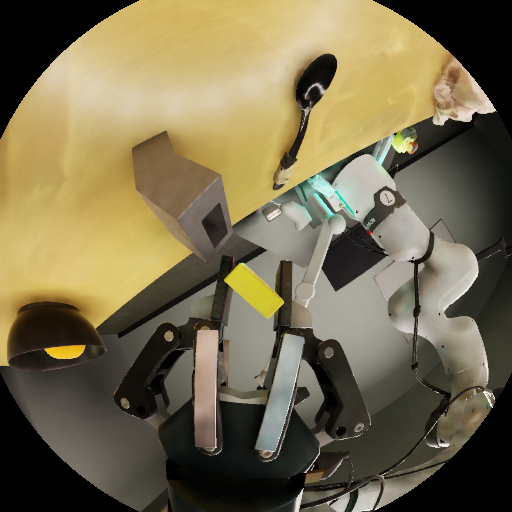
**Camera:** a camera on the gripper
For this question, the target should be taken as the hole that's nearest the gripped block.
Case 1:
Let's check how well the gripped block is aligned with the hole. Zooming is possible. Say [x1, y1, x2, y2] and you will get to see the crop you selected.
[150, 150, 300, 300]
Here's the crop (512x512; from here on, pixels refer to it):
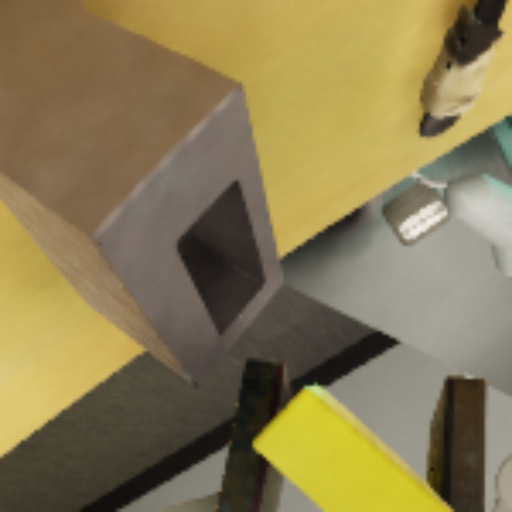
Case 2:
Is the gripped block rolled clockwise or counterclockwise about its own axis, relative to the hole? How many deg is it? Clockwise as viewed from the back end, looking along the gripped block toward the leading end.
Counterclockwise, 14°
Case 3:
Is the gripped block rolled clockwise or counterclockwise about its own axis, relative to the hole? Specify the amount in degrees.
Counterclockwise, 14°
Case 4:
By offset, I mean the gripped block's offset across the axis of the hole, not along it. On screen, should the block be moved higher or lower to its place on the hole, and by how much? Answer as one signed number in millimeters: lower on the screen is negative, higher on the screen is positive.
+13.4 mm
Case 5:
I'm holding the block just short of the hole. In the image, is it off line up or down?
down
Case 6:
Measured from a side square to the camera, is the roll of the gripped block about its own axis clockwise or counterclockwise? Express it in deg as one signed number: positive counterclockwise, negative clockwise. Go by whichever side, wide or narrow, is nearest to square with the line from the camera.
5
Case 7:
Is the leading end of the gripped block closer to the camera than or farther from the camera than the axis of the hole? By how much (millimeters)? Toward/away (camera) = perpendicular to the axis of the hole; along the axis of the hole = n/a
Farther, 3.9 mm
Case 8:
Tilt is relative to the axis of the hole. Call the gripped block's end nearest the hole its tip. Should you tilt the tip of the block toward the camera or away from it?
away
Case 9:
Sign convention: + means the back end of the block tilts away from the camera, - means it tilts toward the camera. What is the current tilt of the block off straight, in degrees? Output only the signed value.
+8
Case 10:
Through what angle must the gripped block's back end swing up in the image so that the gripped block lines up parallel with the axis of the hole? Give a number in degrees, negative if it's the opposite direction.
9
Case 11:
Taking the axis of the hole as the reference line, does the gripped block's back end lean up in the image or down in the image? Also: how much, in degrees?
Down, 9°
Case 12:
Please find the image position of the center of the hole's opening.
[227, 266]
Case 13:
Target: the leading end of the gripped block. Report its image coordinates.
[288, 408]
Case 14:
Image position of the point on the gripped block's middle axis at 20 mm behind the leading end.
[380, 493]
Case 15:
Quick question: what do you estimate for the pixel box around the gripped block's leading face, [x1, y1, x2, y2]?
[245, 378, 321, 440]
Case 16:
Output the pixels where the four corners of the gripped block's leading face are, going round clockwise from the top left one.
[303, 378], [321, 384], [278, 430], [245, 440]
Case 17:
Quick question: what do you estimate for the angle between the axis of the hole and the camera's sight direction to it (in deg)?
65°
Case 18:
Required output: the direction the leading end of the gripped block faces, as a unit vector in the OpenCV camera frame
[-0.73, -0.68, 0.05]
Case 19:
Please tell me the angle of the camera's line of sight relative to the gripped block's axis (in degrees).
85°
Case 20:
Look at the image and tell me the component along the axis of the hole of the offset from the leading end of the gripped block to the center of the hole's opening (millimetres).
21.1 mm
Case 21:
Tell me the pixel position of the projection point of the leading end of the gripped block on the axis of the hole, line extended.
[331, 334]
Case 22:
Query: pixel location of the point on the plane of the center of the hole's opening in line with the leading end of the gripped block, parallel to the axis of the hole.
[190, 338]
